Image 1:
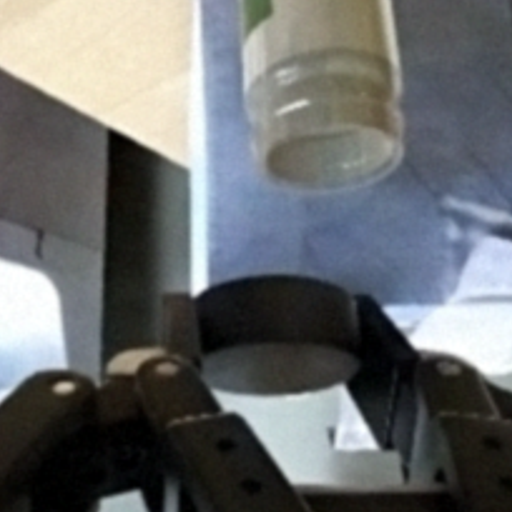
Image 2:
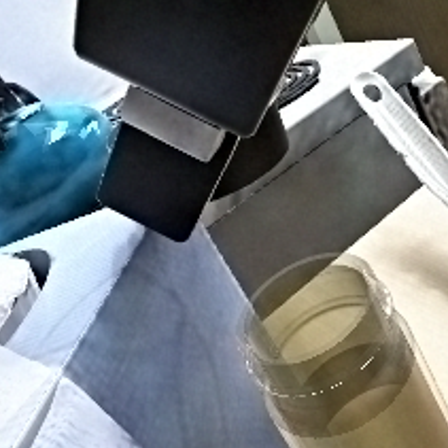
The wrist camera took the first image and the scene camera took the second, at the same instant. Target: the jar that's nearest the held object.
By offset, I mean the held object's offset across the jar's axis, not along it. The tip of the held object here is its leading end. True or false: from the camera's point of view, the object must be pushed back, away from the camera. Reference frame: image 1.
False
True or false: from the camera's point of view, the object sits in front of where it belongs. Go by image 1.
False
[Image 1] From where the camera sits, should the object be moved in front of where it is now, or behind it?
in front
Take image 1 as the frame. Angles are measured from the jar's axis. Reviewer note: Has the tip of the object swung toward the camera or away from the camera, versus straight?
The tip has swung 8° away from the camera.
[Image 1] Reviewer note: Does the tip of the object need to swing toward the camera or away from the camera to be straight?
The tip needs to swing 8° toward the camera.
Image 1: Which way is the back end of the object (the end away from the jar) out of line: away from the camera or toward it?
Toward it
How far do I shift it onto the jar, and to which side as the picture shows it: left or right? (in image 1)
17 mm to the right
